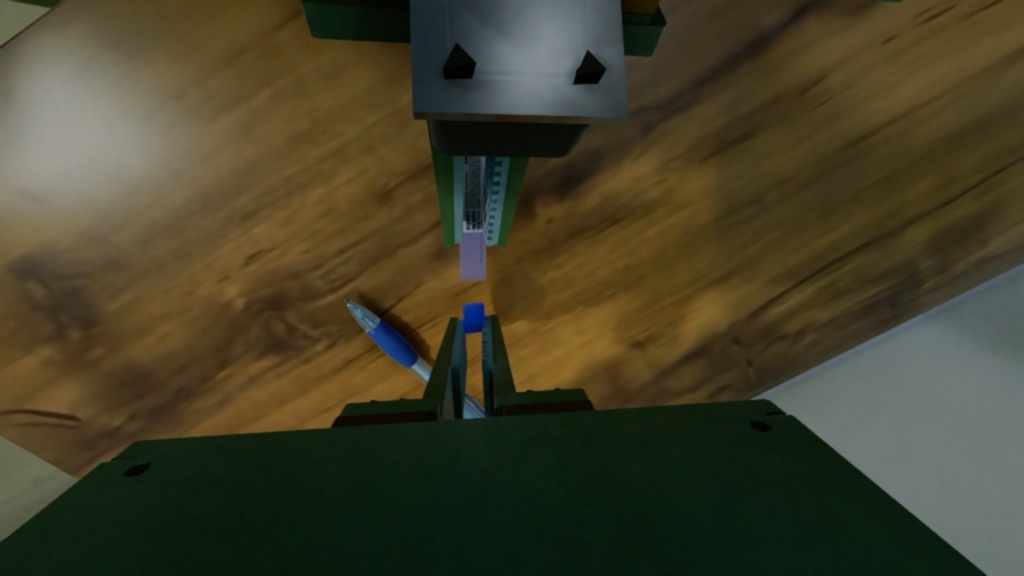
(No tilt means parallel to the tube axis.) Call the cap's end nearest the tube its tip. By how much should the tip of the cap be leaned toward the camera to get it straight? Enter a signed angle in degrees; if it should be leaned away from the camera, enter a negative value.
9°
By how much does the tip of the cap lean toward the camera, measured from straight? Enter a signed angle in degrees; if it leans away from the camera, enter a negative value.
-9°
